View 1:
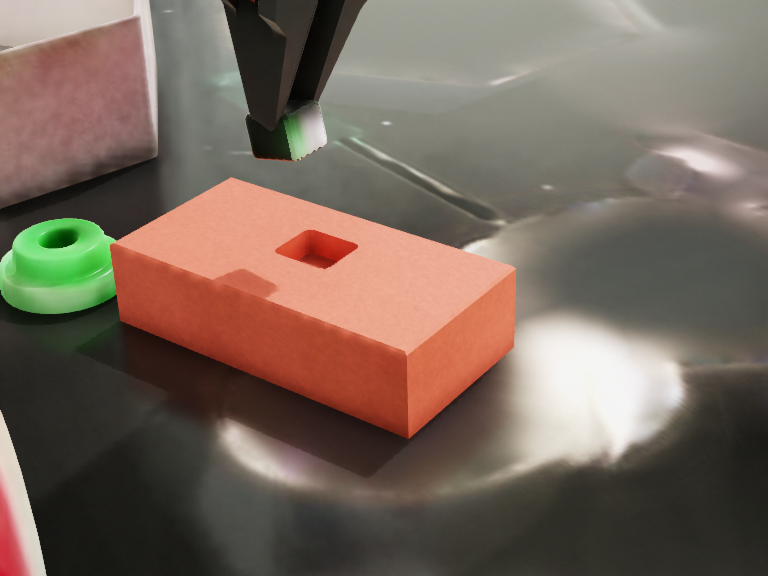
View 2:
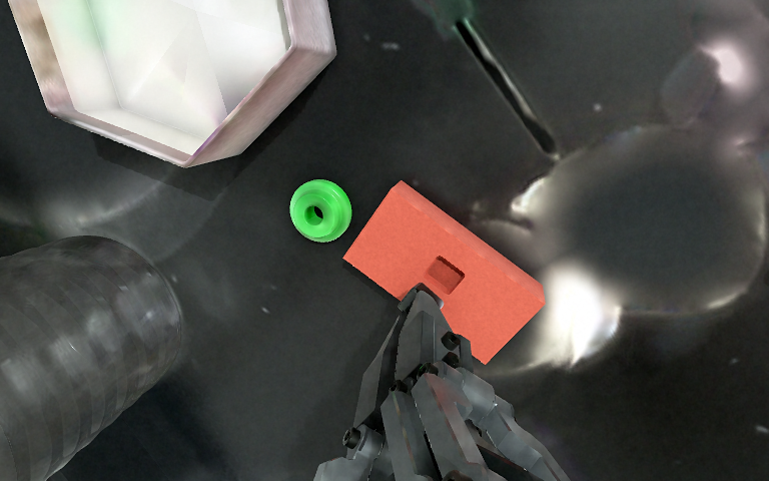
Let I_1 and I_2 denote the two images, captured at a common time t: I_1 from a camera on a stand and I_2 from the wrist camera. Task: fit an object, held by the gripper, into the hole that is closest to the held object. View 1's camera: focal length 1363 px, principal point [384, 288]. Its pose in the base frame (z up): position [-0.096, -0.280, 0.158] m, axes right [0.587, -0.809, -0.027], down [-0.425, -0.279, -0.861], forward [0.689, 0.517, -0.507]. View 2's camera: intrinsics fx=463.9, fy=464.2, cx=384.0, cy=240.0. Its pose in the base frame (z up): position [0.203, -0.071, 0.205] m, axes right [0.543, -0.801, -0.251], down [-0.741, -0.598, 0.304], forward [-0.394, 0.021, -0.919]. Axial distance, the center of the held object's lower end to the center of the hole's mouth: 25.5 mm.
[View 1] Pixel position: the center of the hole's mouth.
[316, 248]
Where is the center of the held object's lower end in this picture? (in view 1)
[291, 153]
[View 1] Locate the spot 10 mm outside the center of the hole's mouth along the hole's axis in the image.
[314, 210]
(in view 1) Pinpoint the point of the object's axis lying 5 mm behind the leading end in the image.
[286, 132]
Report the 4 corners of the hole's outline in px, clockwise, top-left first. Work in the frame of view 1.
[271, 251], [308, 228], [361, 245], [325, 270]
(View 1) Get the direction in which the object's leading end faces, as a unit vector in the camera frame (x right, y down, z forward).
[0.18, 0.90, 0.39]
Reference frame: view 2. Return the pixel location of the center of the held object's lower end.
[425, 300]
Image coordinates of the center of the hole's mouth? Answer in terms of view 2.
[443, 275]
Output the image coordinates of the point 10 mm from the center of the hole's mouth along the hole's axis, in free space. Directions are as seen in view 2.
[440, 283]
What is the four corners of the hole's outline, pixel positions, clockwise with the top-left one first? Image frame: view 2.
[438, 254], [466, 275], [448, 296], [421, 275]
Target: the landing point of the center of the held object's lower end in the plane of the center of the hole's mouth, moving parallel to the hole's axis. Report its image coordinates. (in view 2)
[434, 277]
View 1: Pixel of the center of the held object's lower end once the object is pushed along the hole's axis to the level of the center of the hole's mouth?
[298, 252]
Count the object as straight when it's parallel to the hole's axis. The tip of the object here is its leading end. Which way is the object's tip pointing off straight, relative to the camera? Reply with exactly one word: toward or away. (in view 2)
away
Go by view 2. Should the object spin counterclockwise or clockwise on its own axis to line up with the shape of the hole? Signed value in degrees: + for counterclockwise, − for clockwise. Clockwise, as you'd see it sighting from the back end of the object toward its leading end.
0
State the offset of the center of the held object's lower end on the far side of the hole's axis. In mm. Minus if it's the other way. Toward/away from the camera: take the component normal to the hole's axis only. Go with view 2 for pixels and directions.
2.9
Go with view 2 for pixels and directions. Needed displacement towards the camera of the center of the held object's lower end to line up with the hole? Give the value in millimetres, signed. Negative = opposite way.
2.9
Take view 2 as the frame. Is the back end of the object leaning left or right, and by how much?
Left, 11°
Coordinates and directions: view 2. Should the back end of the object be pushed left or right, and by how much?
Right, 11°
